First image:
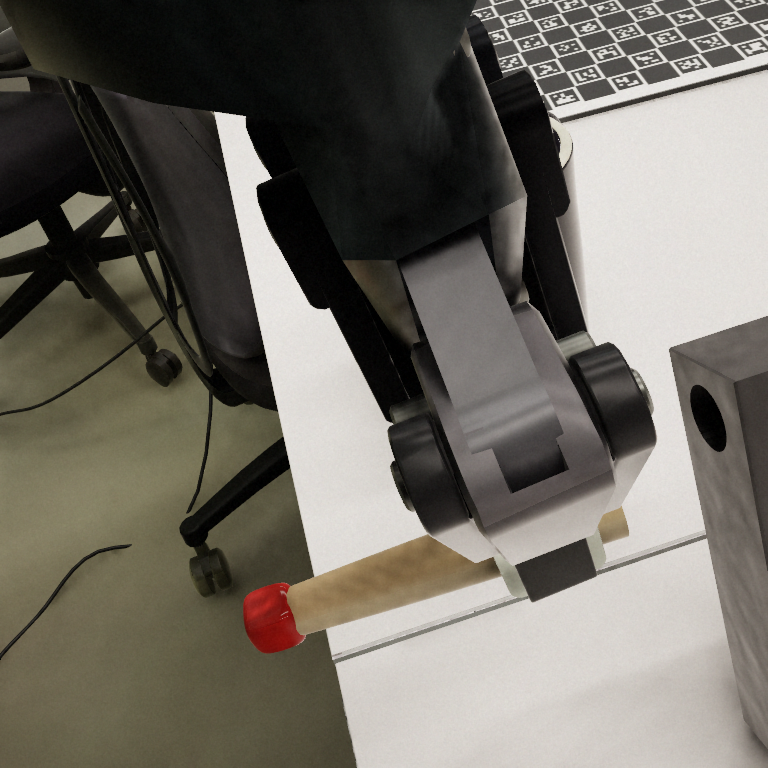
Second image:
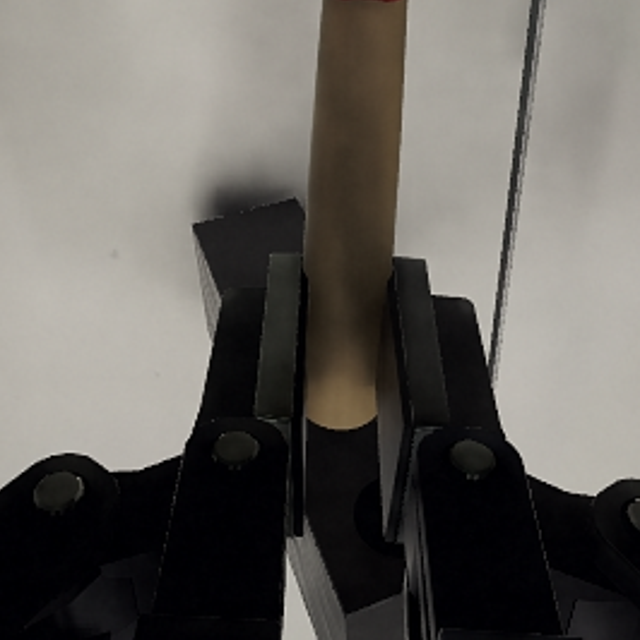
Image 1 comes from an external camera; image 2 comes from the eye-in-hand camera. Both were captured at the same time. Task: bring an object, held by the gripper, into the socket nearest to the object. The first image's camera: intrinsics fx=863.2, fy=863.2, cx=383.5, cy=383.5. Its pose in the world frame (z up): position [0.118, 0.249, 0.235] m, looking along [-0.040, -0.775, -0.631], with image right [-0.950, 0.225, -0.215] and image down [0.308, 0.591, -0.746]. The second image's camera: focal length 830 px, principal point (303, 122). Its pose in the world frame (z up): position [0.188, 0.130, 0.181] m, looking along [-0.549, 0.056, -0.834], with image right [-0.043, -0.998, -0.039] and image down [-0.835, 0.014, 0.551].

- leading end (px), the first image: (615, 503)
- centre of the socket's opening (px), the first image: (707, 418)
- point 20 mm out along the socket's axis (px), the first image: (622, 446)
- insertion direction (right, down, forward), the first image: [0.95, -0.31, 0.04]
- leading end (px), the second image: (338, 395)
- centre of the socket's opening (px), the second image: (396, 514)
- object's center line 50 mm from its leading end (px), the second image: (355, 142)
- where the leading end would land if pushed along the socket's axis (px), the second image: (341, 486)
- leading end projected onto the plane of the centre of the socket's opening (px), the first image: (731, 465)

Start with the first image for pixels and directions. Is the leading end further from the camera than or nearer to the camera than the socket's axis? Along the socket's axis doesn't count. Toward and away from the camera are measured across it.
nearer

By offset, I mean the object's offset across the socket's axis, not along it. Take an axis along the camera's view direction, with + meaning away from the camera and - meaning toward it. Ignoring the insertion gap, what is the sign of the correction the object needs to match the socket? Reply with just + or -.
+

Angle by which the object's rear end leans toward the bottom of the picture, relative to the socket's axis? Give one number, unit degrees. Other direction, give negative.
0

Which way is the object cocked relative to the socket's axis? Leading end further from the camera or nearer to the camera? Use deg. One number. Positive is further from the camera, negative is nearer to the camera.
-6

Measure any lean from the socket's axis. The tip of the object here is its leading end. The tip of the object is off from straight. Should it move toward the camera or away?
away
